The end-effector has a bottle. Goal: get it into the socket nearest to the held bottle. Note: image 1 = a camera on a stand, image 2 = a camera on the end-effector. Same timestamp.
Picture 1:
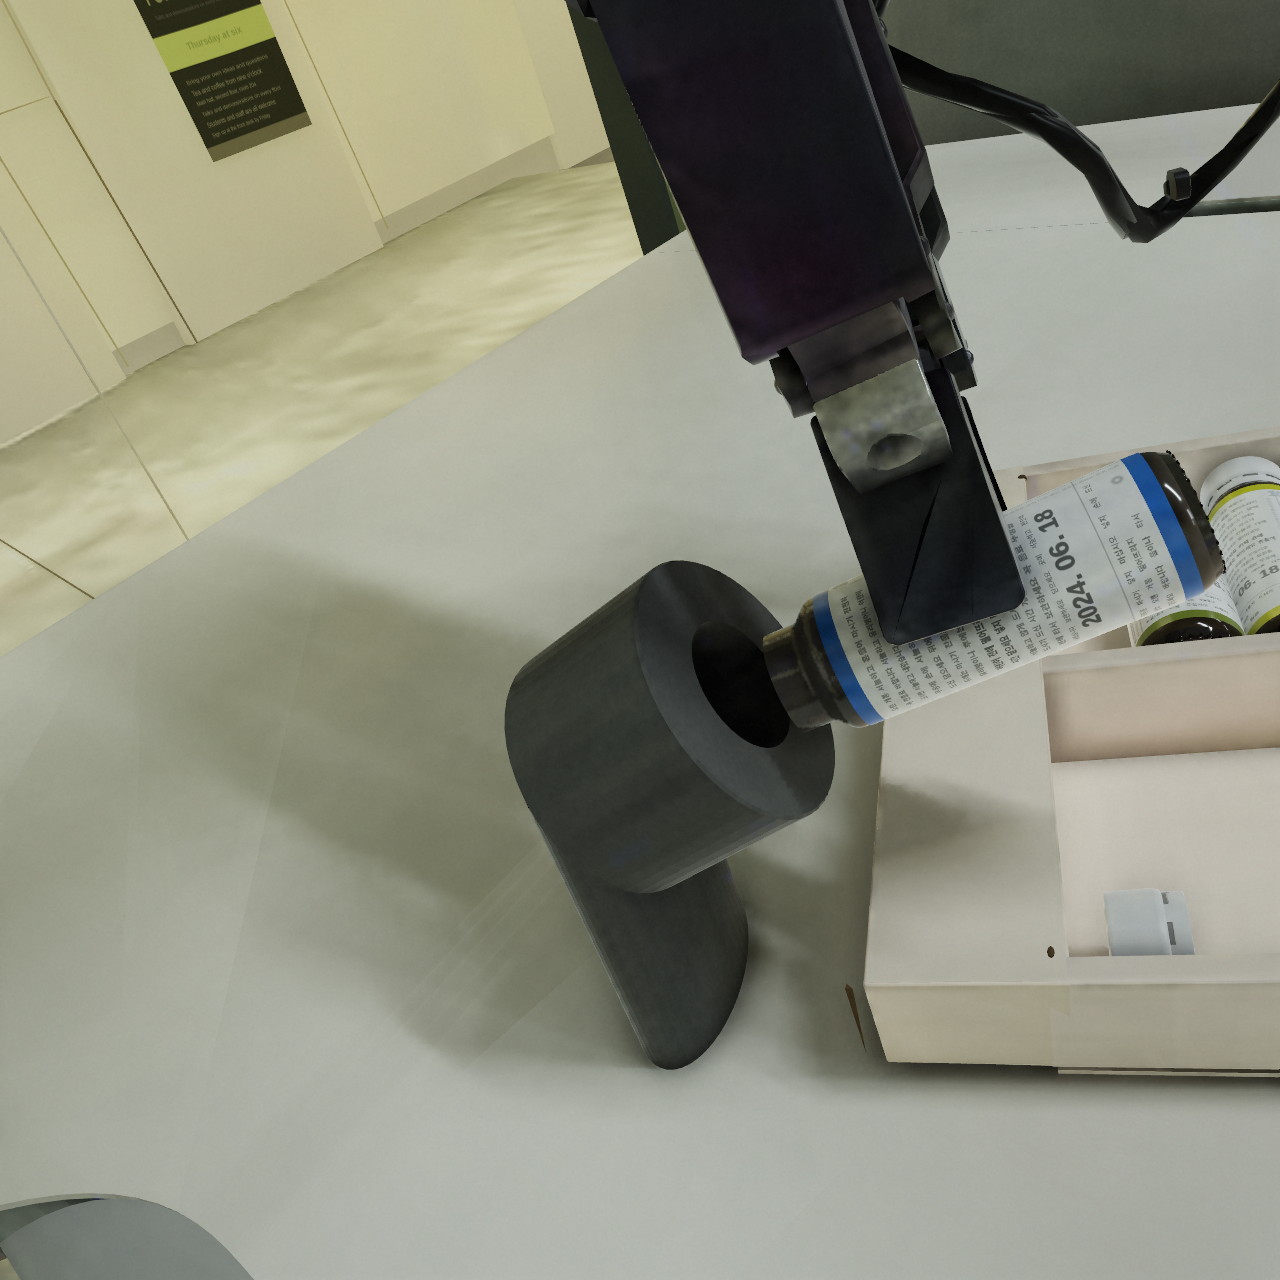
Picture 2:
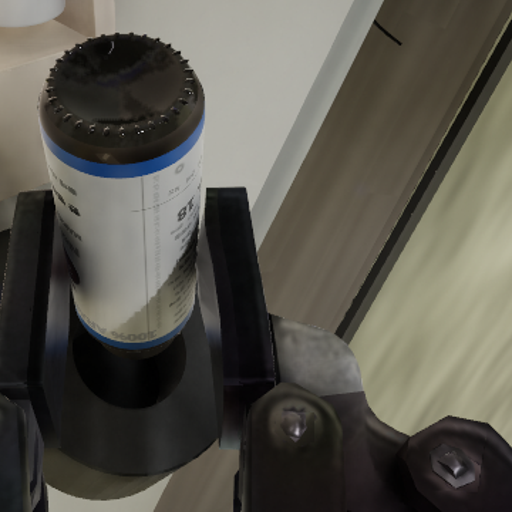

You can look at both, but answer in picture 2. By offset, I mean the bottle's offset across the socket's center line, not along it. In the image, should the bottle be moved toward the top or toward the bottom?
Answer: Bottom

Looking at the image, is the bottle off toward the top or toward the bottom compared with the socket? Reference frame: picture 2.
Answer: It's off toward the top of the image.

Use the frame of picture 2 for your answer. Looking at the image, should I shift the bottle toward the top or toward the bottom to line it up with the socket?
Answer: Shift it toward the bottom of the image.

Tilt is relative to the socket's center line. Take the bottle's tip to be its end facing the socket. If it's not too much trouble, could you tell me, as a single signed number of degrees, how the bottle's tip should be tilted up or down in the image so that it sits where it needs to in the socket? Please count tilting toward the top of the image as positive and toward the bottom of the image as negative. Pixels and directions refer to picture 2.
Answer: +8°

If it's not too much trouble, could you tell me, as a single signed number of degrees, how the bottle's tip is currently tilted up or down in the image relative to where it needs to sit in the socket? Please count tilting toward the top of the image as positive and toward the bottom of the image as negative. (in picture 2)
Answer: -8°

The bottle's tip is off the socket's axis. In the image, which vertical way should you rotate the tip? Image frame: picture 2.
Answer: Up

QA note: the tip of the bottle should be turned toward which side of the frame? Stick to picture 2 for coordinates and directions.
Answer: Left

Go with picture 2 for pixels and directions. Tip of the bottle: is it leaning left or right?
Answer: Right.
